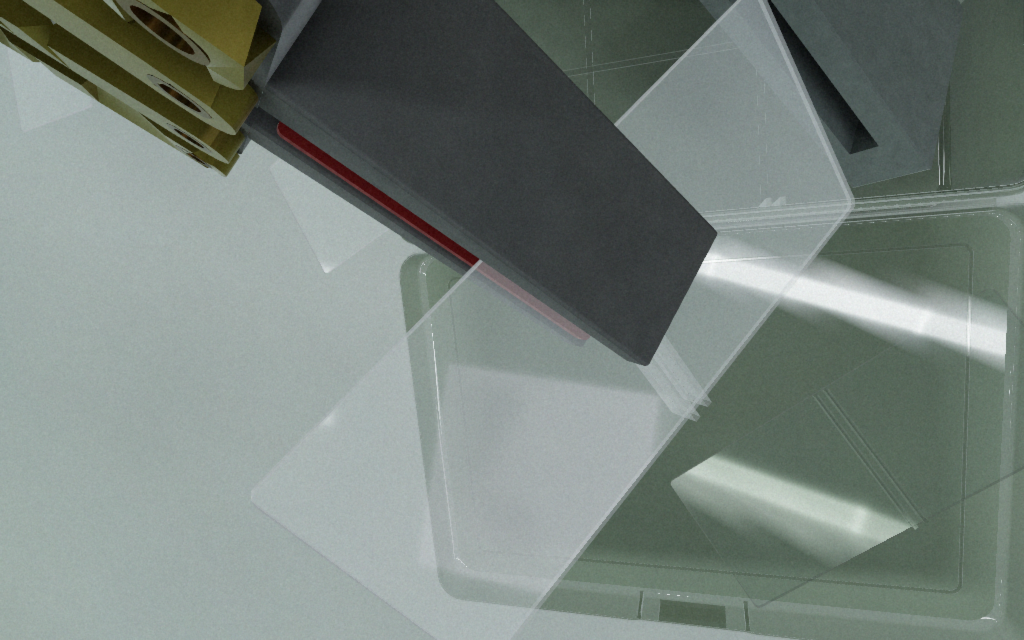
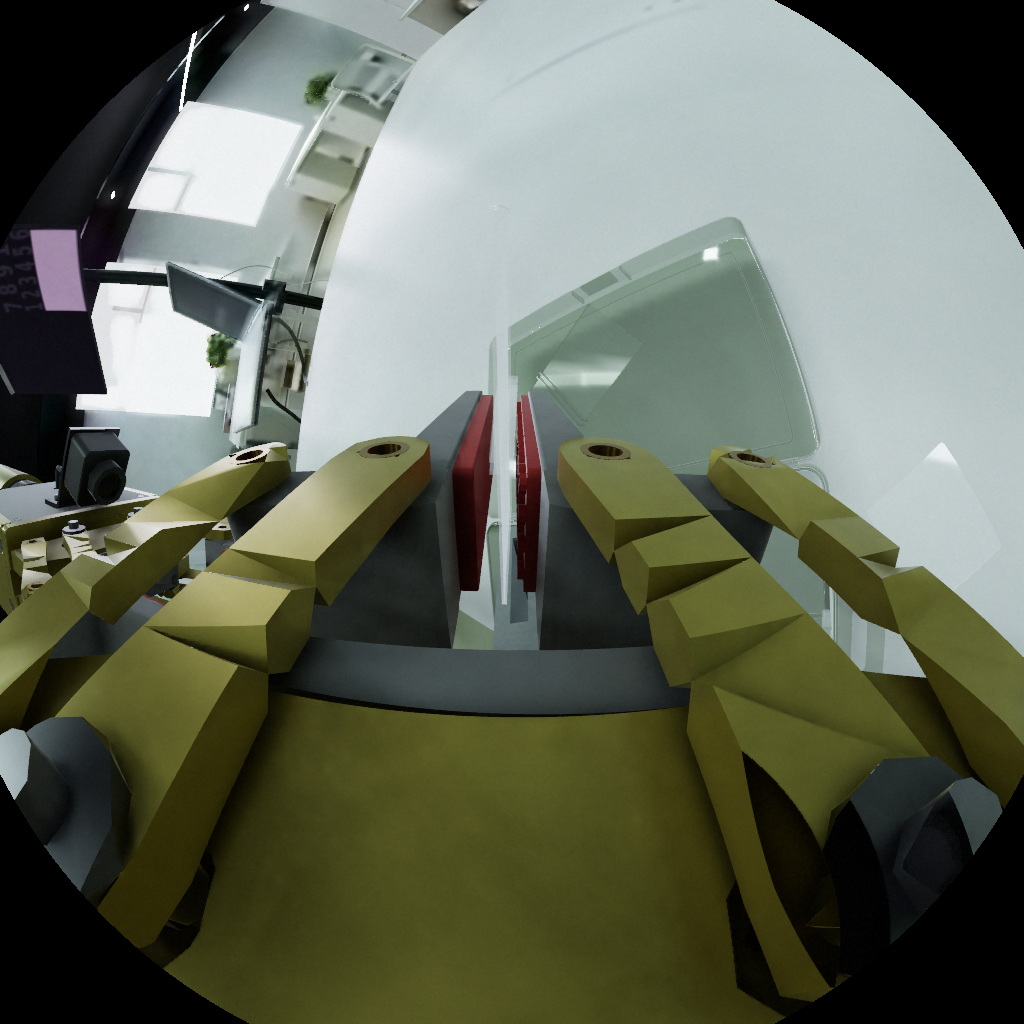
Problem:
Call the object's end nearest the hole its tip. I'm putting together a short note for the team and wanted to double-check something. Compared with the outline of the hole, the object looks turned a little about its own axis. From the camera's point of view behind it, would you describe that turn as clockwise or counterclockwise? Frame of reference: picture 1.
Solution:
Clockwise

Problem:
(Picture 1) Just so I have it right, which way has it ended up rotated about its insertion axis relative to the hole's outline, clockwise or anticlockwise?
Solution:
Clockwise

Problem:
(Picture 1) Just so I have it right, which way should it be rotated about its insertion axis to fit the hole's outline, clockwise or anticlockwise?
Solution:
Anticlockwise

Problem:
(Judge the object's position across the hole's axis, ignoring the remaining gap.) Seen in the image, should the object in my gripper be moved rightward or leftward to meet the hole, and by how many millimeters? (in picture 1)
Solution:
Leftward, 4 mm

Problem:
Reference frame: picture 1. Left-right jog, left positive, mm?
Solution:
4 mm

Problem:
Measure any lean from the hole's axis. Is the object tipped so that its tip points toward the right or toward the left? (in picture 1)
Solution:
Its tip points toward the right.
